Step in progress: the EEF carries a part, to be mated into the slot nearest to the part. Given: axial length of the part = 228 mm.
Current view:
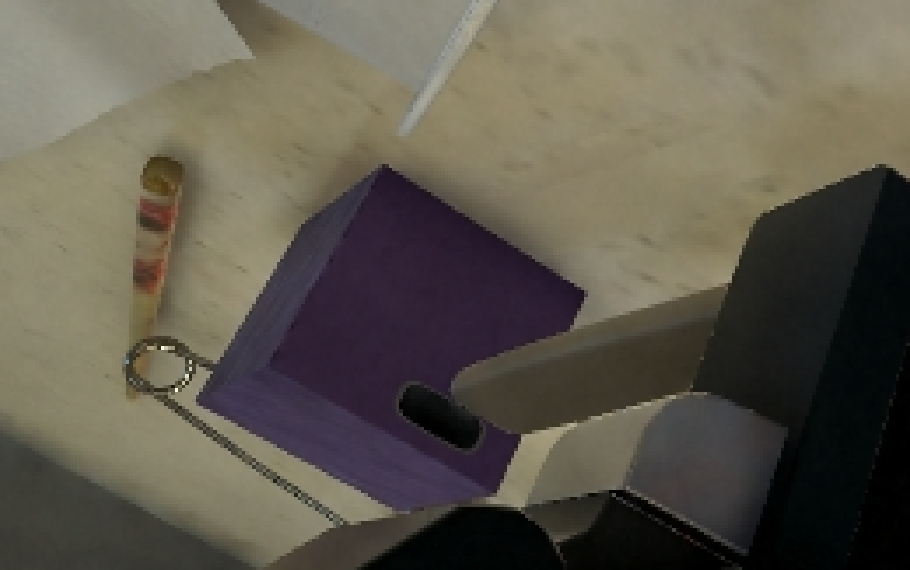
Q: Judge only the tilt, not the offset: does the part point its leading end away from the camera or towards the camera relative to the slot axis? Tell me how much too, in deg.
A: 0°
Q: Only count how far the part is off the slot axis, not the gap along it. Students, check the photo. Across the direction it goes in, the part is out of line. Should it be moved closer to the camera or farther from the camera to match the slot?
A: Farther
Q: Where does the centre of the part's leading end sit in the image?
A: (485, 404)
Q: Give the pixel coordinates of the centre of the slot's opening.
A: (440, 417)
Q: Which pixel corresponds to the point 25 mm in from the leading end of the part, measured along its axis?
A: (559, 381)
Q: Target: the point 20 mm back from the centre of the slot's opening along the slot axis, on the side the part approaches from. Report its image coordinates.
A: (488, 403)
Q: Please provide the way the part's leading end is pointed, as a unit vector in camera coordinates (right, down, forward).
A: [-0.54, 0.32, 0.78]
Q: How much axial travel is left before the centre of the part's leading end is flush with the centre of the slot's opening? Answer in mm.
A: 30.7 mm
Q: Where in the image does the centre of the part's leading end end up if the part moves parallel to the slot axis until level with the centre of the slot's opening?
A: (411, 426)
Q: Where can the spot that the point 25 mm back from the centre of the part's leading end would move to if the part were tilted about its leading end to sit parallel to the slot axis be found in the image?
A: (560, 382)
